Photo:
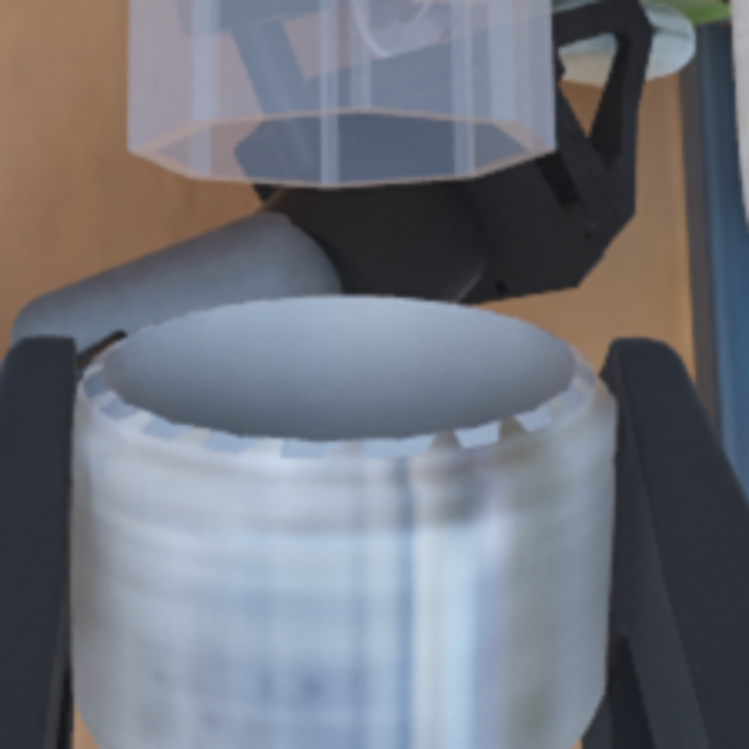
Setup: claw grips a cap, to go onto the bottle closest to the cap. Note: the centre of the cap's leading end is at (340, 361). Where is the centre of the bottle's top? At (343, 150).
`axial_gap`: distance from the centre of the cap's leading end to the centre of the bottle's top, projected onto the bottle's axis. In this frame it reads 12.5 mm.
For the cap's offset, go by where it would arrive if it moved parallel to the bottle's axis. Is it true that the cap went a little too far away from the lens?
No
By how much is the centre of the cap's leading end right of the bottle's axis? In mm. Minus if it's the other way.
0
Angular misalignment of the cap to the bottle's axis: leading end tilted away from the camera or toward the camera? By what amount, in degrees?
toward, 24°
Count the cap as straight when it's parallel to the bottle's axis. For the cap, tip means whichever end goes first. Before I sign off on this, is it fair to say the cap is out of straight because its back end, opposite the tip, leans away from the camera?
Yes
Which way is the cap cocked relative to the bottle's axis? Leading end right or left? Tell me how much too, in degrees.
right, 1°
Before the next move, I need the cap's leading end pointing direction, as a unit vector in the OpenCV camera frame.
[0.01, -0.99, -0.17]
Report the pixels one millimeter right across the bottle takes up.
17.7
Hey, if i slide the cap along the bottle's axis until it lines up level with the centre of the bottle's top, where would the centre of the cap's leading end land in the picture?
(337, 130)
